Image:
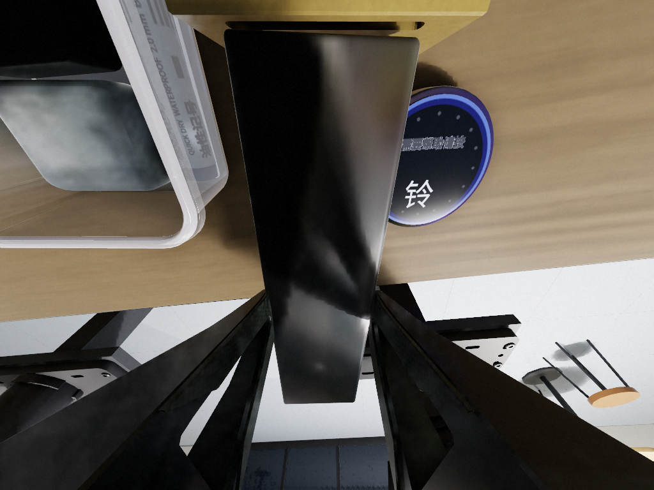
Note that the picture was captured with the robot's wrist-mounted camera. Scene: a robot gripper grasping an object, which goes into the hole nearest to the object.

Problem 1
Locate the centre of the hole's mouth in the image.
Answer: [325, 25]
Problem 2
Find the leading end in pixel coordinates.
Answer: [323, 34]
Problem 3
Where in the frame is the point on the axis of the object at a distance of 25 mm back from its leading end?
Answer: [322, 148]
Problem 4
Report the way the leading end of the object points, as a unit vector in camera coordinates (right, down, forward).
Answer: [0.02, -0.87, -0.49]
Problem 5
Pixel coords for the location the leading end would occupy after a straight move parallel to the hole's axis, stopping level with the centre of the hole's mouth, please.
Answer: [323, 21]
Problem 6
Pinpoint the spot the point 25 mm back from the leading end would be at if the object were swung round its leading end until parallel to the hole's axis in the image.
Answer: [324, 147]
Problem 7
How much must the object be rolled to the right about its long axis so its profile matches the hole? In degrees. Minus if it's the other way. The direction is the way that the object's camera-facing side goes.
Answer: -2
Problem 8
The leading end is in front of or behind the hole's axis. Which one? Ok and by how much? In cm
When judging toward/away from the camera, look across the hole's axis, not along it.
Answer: 0.31 cm in front
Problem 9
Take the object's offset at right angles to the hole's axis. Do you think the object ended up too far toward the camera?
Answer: Yes
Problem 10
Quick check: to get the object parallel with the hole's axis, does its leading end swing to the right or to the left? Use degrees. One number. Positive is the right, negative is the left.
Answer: -1
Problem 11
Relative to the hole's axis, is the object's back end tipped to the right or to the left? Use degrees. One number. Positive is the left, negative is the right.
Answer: 1
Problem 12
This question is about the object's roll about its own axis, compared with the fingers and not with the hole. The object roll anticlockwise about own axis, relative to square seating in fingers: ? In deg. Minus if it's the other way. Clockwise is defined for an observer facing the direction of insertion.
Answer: -1
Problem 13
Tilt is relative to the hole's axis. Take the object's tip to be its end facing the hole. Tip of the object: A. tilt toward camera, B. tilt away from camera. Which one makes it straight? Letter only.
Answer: A
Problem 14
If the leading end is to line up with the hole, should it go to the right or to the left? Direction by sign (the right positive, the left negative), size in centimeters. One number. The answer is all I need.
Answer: 0.04
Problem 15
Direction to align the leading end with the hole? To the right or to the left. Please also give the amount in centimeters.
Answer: 0.04 cm right
